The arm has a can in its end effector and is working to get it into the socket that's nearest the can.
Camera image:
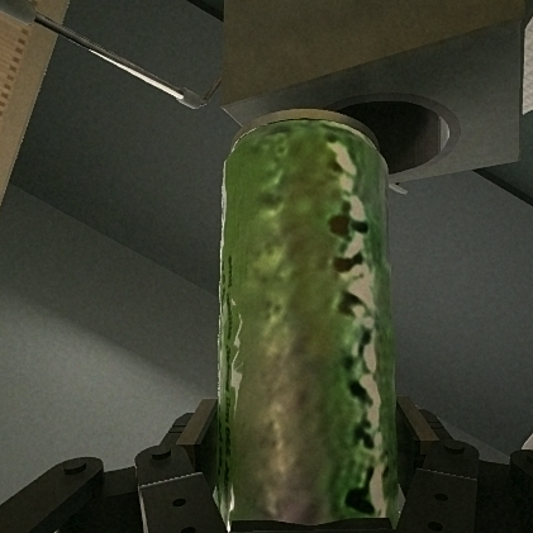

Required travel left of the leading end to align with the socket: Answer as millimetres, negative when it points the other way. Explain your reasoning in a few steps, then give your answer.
Leading end at (305, 154), socket at (375, 144)
Gap along the axis ≈ 18.1 mm
Pushed straight in, it lands at (305, 106)
Its miss has a component of 69.5 px left
Scale that way ≈ 2.59 px/mm
Offset = 69.5 / 2.59 = 26.8 mm
So: -26.8
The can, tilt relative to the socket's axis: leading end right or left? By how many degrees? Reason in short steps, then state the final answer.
Leading end at (305, 154)
50 mm back along its center line: (306, 292)
If it were straight, that would be at (303, 293)
The difference has a component of 2.4 px right
At about 2.94 px/mm, that's 2.4 / 2.94 = 0.8 mm
Its rear end leans asin(0.8 / 50) = 1° that way, so its leading end points left
So: Left, 1 degree
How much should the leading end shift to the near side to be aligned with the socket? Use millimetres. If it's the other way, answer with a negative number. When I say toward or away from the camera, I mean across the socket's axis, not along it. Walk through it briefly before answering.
Leading end at (305, 154), socket at (375, 144)
Gap along the axis ≈ 18.1 mm
Pushed straight in, it lands at (305, 106)
Its miss has a component of 40.3 px to the near side
Scale that way ≈ 1.46 px/mm
Offset = 40.3 / 1.46 = 27.6 mm
So: -27.6
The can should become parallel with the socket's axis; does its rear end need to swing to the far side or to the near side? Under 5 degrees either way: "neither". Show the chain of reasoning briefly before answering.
Leading end at (305, 154)
50 mm back along its center line: (306, 292)
If it were straight, that would be at (303, 293)
The difference has a component of 0.6 px to the near side
At about 0.62 px/mm, that's 0.6 / 0.62 = 1.0 mm
Its rear end leans asin(1.0 / 50) = 1° that way, so its leading end points to the far side
So: neither
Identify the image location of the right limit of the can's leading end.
(378, 150)
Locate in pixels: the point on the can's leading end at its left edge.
(233, 157)
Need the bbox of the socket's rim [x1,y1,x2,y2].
[306, 100, 448, 176]
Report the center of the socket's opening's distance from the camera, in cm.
20.0 cm
